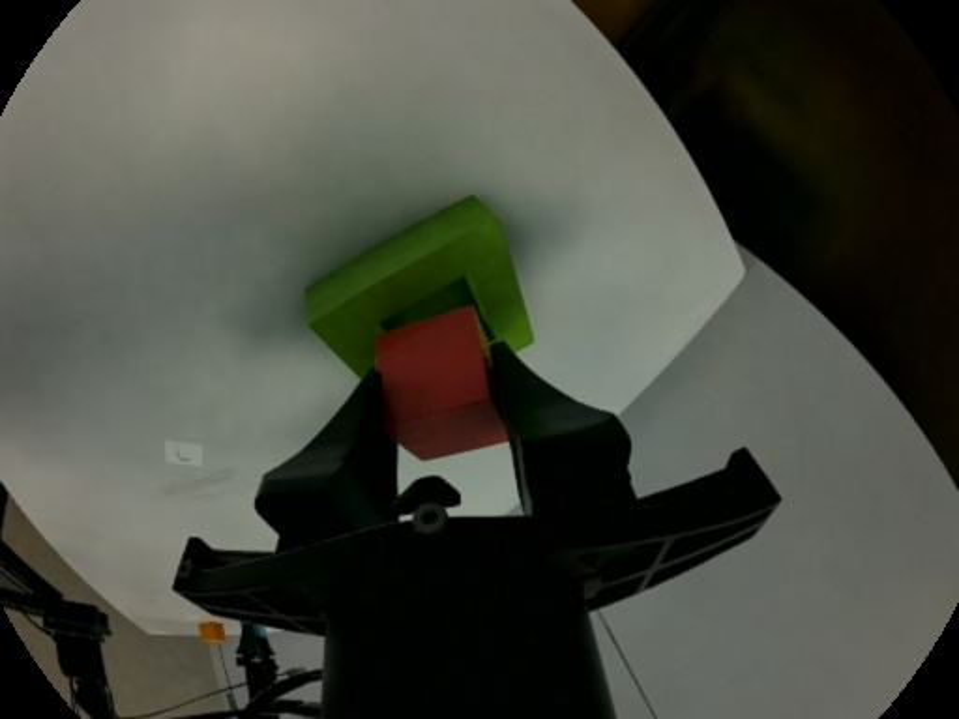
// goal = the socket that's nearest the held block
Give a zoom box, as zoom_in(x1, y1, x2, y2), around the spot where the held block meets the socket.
zoom_in(270, 190, 550, 470)
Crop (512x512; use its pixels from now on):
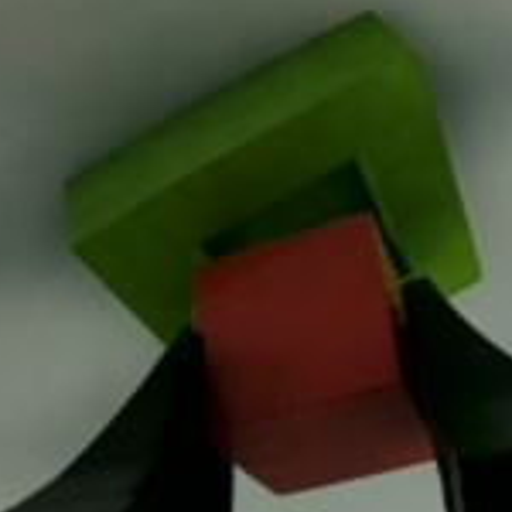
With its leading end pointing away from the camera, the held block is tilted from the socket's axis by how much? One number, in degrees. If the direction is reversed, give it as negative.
-3
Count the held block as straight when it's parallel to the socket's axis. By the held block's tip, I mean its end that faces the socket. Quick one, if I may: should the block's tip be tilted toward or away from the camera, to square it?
Away
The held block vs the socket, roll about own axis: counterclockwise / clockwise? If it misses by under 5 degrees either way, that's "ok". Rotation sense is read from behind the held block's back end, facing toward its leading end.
ok
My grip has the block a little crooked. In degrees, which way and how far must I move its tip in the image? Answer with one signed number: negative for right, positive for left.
16°
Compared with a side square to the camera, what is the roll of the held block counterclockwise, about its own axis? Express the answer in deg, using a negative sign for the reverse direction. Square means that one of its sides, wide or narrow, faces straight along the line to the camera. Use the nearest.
+17
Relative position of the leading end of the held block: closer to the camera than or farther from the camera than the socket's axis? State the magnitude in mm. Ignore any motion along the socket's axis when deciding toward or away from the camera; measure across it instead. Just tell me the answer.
2 mm closer
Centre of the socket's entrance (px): (310, 262)
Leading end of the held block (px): (310, 290)
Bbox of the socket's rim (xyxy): [185, 151, 414, 353]
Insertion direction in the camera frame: [-0.40, -0.69, 0.61]
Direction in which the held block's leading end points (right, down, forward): [-0.15, -0.81, 0.57]
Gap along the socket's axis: 10 mm
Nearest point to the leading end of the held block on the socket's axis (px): (324, 289)
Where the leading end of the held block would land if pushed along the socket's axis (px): (297, 263)
